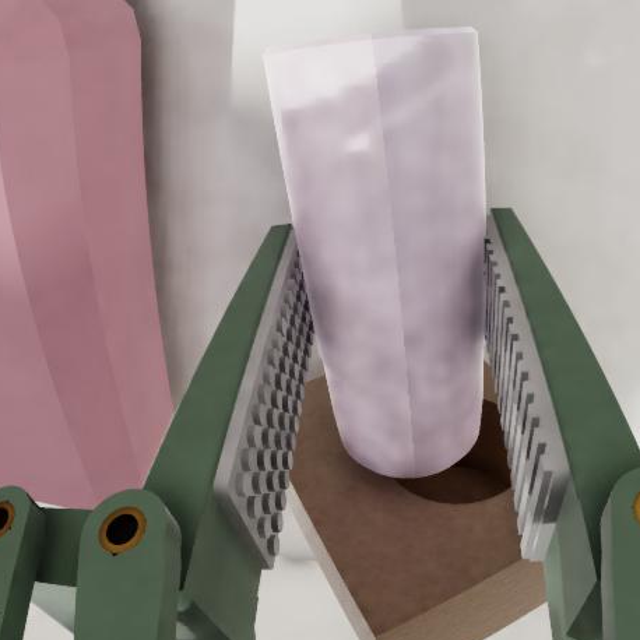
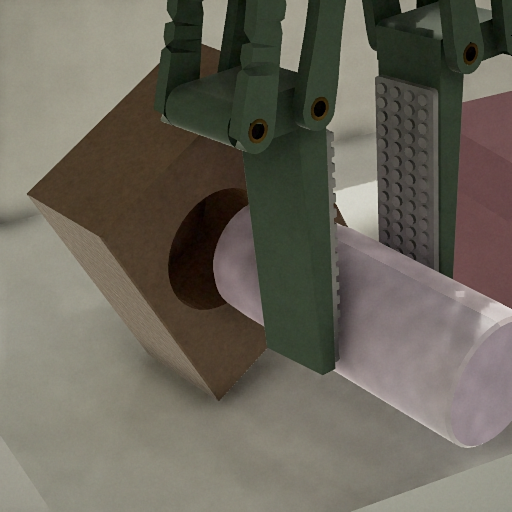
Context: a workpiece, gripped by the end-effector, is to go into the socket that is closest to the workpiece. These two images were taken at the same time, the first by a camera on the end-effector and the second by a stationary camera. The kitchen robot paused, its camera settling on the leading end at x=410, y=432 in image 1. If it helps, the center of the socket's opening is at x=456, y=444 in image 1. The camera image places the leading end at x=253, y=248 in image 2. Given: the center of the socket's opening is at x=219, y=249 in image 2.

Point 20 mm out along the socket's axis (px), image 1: x=457, y=385
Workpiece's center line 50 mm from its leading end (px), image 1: x=393, y=255
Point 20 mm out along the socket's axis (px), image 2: x=263, y=273
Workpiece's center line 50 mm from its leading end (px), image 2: x=371, y=314
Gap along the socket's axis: 0.0017 m
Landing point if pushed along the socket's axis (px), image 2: x=249, y=247
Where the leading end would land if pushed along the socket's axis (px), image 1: x=410, y=437

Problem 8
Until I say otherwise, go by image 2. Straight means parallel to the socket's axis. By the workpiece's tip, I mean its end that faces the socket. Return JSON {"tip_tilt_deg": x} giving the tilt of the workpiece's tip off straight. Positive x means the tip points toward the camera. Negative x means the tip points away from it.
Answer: {"tip_tilt_deg": 2.0}

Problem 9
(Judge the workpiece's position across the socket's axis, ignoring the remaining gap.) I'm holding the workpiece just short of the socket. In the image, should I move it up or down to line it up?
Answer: down

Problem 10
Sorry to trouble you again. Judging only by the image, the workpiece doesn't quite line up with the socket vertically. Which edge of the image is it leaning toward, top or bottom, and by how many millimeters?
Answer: Top, 5.0 mm

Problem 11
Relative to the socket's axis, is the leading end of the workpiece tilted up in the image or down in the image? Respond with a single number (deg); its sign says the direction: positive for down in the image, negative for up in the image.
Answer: -0.7

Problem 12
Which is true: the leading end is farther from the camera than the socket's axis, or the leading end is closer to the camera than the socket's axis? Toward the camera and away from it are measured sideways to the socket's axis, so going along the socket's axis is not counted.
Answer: Farther

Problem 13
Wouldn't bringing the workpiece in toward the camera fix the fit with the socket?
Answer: Yes

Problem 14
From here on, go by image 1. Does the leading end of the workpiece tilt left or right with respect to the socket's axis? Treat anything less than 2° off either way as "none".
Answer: none

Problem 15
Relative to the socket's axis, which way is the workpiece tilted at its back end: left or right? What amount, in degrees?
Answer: Left, 1.1°
